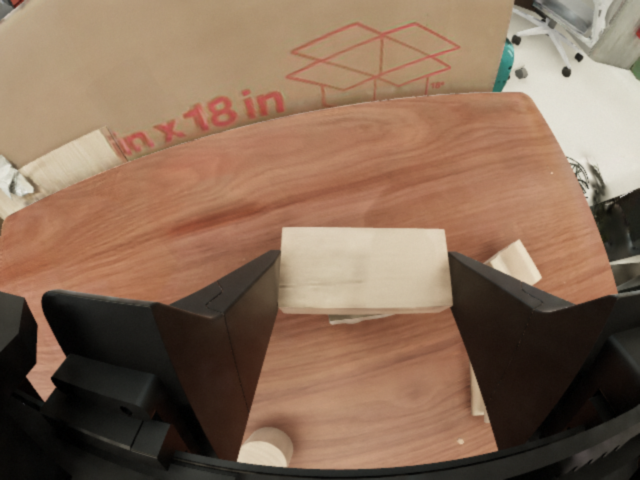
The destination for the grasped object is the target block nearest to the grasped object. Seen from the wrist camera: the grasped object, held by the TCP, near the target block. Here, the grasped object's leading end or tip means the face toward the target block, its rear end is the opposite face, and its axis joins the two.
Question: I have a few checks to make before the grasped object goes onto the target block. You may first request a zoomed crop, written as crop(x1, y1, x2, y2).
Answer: crop(250, 170, 460, 380)
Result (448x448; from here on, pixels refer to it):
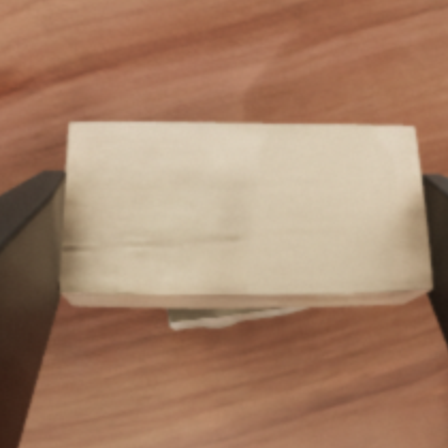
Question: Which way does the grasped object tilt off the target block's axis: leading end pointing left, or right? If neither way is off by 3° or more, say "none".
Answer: none
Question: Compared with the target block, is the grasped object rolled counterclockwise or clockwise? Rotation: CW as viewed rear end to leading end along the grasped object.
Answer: Clockwise
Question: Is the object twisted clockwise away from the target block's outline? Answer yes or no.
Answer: Yes
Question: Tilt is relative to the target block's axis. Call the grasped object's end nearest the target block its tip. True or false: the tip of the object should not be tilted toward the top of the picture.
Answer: False
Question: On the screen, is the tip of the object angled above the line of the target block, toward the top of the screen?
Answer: No
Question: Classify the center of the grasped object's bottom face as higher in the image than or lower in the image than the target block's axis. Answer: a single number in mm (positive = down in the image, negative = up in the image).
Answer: -0.7
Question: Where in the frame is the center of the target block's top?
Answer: x=240, y=234
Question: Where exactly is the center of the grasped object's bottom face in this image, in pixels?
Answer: x=241, y=228
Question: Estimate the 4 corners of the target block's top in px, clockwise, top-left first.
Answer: x=148, y=167, x=305, y=146, x=334, y=301, x=169, y=326
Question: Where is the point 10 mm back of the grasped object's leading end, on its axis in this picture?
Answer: x=247, y=213
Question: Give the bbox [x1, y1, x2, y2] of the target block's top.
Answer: [148, 146, 334, 326]
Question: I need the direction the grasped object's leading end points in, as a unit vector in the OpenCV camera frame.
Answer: [0.03, 0.37, 0.93]
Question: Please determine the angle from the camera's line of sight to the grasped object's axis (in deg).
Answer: 16°
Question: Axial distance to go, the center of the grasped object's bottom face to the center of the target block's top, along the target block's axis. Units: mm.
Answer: Hard to tell from nearly end-on: about 0 to 11 mm. A look from the side would help.
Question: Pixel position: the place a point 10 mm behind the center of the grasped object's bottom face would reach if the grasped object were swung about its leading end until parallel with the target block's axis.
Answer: x=248, y=217
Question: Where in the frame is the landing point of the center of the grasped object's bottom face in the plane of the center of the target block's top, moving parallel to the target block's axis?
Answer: x=240, y=230
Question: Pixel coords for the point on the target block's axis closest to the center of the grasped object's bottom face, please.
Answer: x=241, y=232
